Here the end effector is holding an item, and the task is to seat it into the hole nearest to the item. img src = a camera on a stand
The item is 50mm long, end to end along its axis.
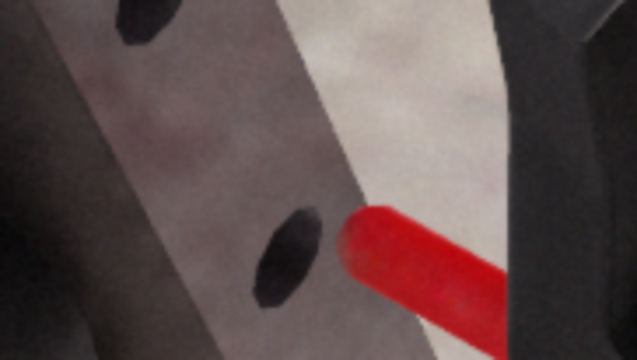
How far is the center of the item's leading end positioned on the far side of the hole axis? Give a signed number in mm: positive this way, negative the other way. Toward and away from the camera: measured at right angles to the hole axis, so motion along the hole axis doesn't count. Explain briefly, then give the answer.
Leading end at [350, 229], hole at [288, 257]
Gap along the axis ≈ 7.9 mm
Pushed straight in, it lands at [267, 187]
Its miss has a component of 50.2 px nearer to the camera
Scale that way ≈ 5.64 px/mm
Offset = 50.2 / 5.64 = 8.9 mm
Answer: -8.9
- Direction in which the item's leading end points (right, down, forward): [-0.82, -0.46, 0.35]
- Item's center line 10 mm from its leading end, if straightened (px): [455, 283]
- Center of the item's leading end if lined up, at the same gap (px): [369, 299]
